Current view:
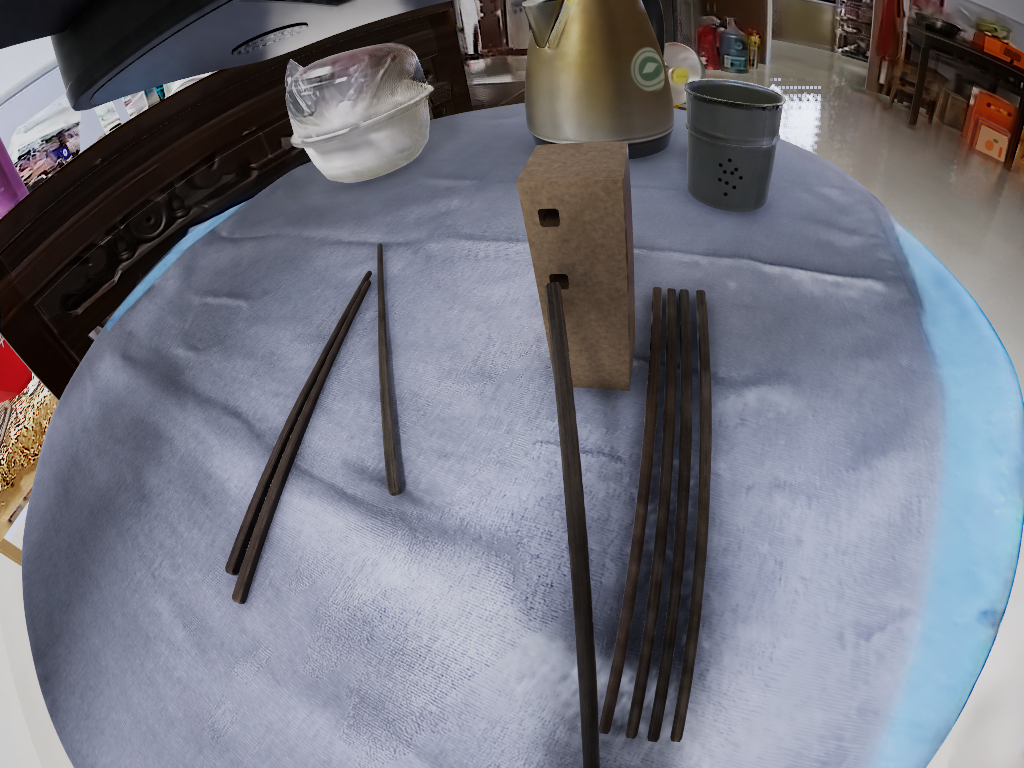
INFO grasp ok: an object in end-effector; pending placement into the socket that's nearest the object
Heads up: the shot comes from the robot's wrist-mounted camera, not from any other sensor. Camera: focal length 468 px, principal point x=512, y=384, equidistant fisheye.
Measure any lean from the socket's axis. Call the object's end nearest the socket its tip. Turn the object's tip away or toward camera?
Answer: away
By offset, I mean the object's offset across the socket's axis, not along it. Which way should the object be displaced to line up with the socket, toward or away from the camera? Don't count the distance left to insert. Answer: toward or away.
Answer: away
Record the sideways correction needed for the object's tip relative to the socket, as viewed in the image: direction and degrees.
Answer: Right, 18°
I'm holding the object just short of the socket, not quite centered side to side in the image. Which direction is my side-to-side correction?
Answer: Rightward.
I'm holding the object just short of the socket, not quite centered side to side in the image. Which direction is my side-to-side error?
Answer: Leftward.
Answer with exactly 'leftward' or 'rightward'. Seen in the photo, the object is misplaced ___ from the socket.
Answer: leftward
